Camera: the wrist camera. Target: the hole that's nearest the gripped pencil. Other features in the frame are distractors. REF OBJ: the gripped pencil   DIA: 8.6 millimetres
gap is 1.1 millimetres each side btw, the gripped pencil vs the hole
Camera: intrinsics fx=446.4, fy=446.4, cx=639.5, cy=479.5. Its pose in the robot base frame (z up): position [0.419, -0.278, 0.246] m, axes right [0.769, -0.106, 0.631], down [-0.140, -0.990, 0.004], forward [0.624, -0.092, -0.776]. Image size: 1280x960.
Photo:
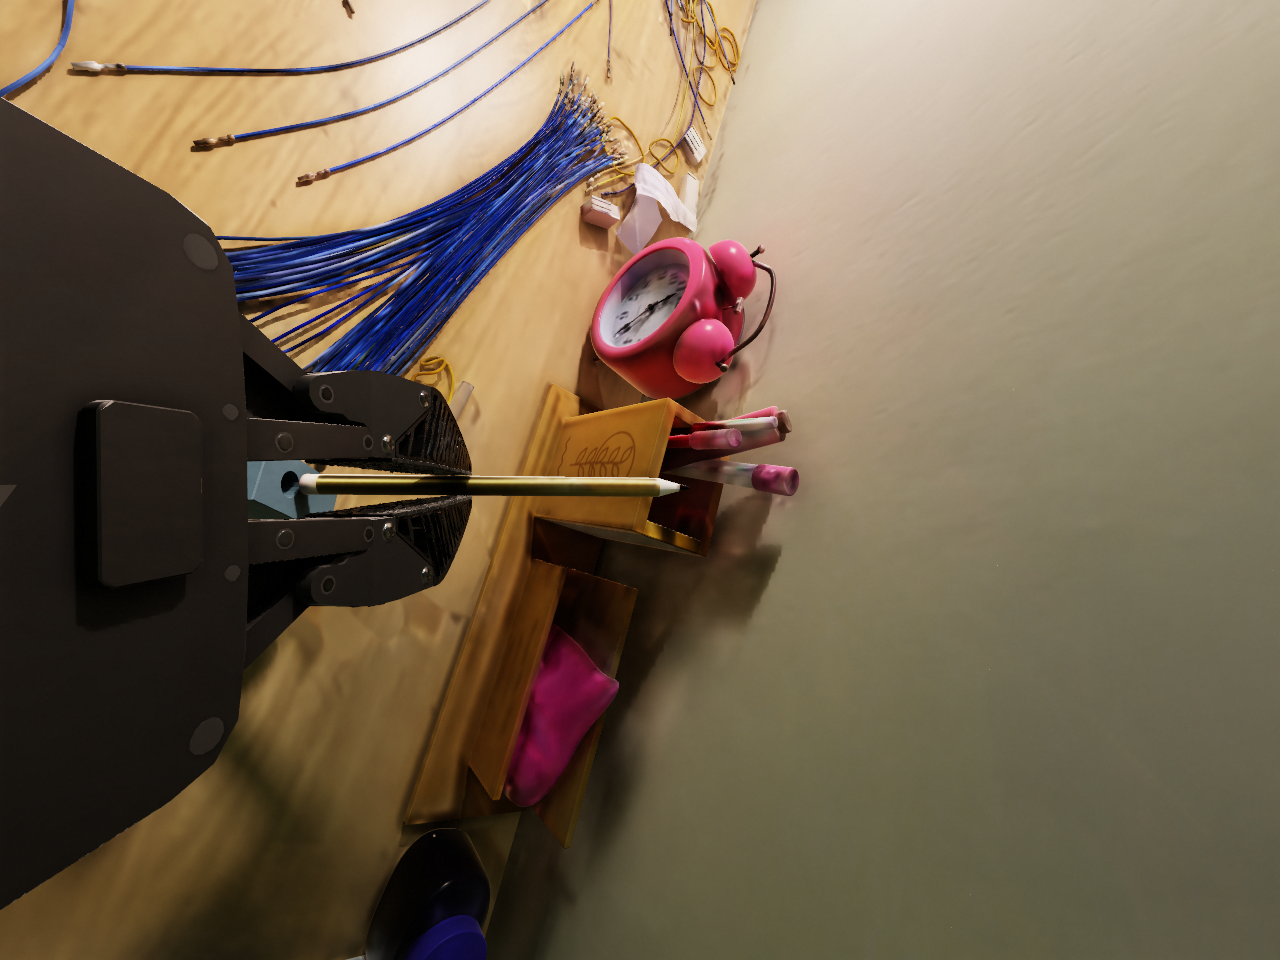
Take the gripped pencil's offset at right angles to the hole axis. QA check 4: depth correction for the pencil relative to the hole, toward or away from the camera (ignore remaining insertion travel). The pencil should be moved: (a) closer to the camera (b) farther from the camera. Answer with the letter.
a

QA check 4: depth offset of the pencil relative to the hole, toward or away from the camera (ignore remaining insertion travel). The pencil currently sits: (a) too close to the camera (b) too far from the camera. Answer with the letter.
b

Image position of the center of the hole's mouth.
(290, 484)

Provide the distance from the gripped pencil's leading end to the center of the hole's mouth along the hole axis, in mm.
2.0 mm

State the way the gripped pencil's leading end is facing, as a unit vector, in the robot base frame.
[-0.84, 0.13, -0.53]

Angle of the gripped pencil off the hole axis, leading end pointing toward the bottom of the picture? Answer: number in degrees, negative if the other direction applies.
0

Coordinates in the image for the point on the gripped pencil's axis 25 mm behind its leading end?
(367, 484)

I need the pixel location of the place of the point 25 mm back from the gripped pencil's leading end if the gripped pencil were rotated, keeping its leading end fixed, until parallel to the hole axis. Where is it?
(367, 484)

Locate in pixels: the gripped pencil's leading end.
(303, 484)

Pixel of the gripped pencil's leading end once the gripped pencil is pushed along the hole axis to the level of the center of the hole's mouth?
(298, 484)

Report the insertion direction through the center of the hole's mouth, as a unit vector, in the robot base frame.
[-0.83, 0.13, -0.55]

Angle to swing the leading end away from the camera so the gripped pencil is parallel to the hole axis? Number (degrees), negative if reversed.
+1

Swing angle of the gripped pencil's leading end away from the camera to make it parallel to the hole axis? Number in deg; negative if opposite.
+1

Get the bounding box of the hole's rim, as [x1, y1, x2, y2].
[280, 471, 299, 497]

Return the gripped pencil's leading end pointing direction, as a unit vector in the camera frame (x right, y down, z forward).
[-0.99, -0.01, -0.12]

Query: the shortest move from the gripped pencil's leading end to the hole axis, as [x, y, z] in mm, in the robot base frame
[-2.8, 0.4, 4.3]

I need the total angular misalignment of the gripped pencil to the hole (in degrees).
1°
